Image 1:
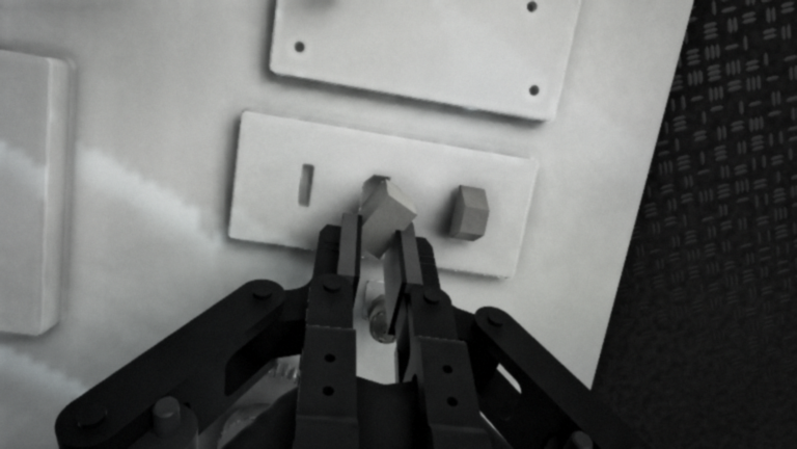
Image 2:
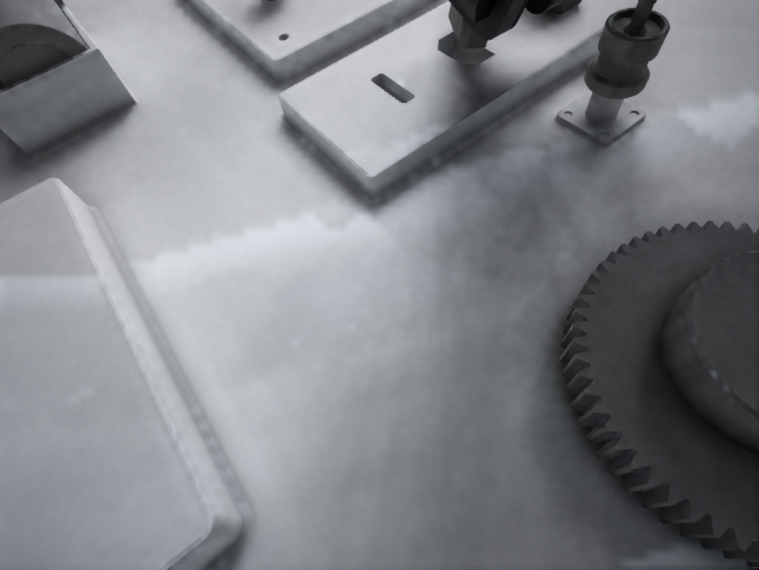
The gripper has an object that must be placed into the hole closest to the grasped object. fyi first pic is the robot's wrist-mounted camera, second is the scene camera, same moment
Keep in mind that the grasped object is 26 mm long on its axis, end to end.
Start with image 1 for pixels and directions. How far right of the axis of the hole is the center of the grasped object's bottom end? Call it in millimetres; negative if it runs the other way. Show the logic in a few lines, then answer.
Leading end at x=379, y=199, hole at x=373, y=198
Gap along the axis ≈ 4.9 mm
Pushed straight in, it lands at x=379, y=197
Its miss has a component of 5.5 px right
Scale that way ≈ 2.54 px/mm
Offset = 5.5 / 2.54 = 2.2 mm
Answer: 2.2
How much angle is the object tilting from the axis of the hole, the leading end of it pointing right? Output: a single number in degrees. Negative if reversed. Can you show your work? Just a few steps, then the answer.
Leading end at x=379, y=199
20 mm back along its center line: x=382, y=220
If it were straight, that would be at x=381, y=208
The difference has a component of 0.8 px right
At about 2.87 px/mm, that's 0.8 / 2.87 = 0.3 mm
Its back end leans asin(0.3 / 20) = 1° that way, so its leading end points left
Answer: -1
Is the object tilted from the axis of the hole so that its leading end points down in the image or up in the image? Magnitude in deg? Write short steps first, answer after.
Leading end at x=379, y=199
20 mm back along its center line: x=382, y=220
If it were straight, that would be at x=381, y=208
The difference has a component of 12.4 px down in the image
At about 2.82 px/mm, that's 12.4 / 2.82 = 4.4 mm
Its back end leans asin(4.4 / 20) = 13° that way, so its leading end points up in the image
Answer: Up, 13°
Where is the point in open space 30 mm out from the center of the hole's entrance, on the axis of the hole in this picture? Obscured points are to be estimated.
x=376, y=212
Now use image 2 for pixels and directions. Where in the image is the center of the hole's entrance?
x=461, y=49
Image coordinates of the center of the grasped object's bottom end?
x=465, y=29
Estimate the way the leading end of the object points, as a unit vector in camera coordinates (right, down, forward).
[-0.06, 0.38, 0.92]
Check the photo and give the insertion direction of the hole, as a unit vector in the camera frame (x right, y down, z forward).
[0.11, 0.51, 0.85]
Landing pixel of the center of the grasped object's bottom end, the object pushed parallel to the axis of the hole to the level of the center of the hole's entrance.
x=464, y=45
